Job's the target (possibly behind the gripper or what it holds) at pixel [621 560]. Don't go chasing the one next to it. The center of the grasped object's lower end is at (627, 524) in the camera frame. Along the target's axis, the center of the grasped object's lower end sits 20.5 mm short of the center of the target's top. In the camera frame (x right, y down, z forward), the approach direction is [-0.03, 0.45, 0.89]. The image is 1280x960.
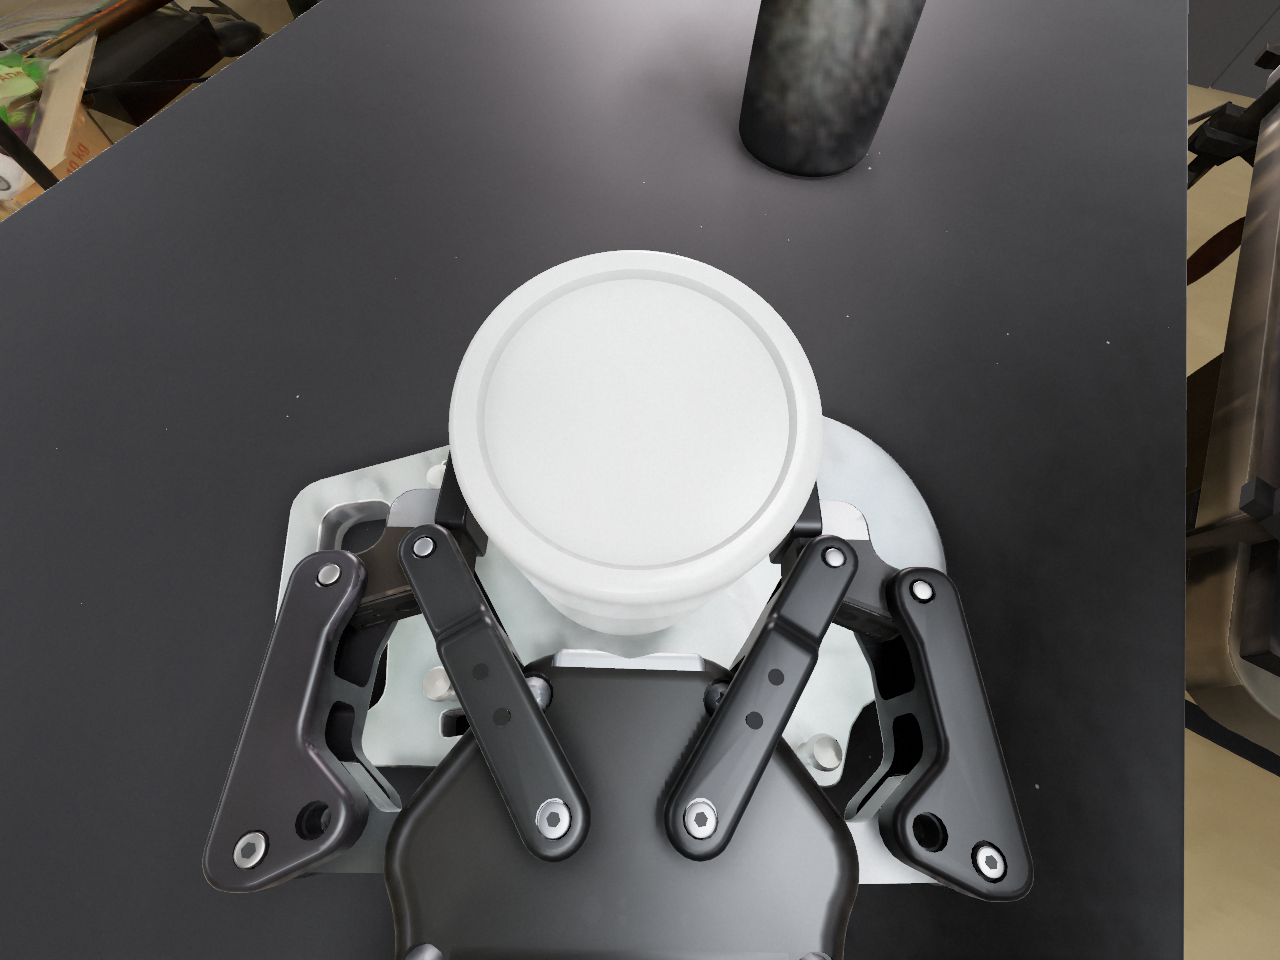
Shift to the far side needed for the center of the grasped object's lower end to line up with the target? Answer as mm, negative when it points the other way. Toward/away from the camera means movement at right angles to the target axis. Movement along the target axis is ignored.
-8
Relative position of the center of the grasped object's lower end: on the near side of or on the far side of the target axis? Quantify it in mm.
far side, 8 mm
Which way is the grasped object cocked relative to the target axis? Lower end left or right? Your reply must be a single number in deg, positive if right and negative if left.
-1
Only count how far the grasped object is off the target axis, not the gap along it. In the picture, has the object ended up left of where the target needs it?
No
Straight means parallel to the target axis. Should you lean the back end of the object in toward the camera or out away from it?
away
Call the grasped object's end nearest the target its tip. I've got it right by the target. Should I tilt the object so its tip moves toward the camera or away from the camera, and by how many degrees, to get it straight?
Tip toward the camera, 13°
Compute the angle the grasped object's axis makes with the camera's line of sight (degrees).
10 degrees
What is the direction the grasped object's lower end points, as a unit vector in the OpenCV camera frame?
[-0.04, 0.24, 0.97]
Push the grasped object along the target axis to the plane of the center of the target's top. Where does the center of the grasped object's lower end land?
(627, 543)
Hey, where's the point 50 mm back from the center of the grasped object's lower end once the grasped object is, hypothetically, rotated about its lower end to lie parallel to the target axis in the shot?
(628, 464)
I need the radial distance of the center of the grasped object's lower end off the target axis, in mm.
8 mm
